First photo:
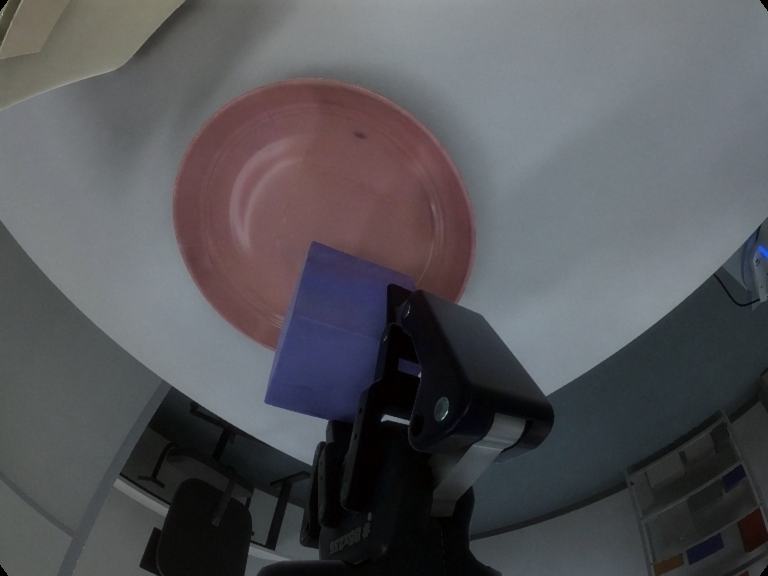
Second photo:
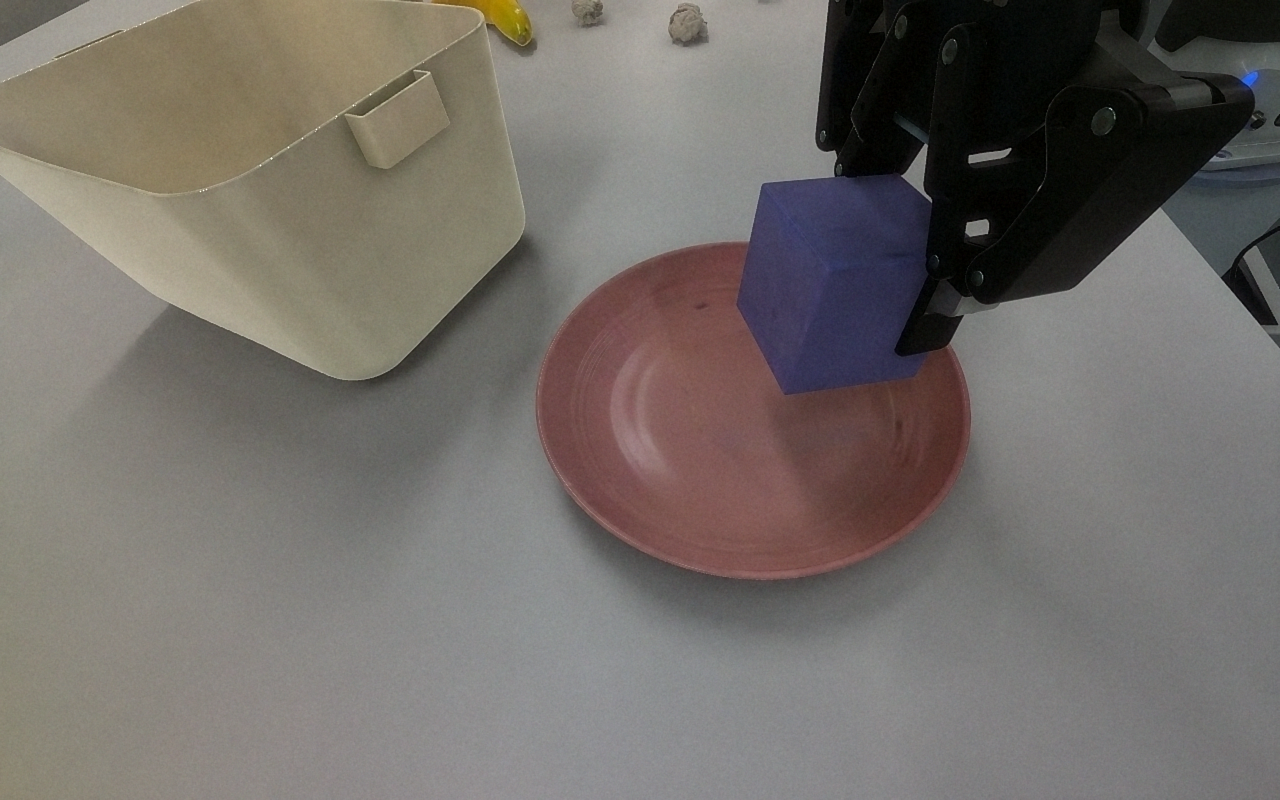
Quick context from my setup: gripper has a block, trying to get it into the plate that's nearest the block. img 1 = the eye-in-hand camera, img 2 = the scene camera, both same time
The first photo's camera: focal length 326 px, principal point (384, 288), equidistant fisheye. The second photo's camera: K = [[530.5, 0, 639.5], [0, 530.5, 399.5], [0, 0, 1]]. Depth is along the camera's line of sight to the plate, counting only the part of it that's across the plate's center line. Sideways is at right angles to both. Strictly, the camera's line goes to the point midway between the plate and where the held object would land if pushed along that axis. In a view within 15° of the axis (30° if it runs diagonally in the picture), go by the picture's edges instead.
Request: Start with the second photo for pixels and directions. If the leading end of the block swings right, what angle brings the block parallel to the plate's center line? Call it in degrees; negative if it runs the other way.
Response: 5
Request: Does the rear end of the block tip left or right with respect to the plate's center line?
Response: right
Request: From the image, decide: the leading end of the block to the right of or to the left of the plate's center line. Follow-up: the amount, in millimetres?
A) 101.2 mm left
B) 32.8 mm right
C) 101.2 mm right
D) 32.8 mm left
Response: B
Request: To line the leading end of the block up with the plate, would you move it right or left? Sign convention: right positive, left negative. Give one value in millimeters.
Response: -32.8
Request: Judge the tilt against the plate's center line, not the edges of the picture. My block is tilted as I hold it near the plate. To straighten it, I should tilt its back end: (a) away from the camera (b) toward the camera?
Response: b
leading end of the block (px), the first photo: (344, 301)
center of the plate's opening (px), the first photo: (306, 251)
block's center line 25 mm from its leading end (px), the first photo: (342, 330)
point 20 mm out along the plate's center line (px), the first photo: (295, 268)
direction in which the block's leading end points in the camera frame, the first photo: [-0.06, -0.56, 0.83]
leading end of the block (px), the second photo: (819, 339)
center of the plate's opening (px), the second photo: (740, 370)
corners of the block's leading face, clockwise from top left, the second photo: (735, 305), (848, 292), (916, 378), (783, 397)
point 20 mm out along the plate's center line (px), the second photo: (742, 341)
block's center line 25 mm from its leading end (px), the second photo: (836, 293)
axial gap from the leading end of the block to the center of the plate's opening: 19.5 mm
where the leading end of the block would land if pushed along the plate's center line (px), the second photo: (812, 367)
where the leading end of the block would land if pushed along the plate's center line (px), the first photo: (350, 282)
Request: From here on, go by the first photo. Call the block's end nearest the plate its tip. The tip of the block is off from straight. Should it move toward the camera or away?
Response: toward
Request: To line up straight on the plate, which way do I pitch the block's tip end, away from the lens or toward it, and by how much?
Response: Toward the lens, 4°
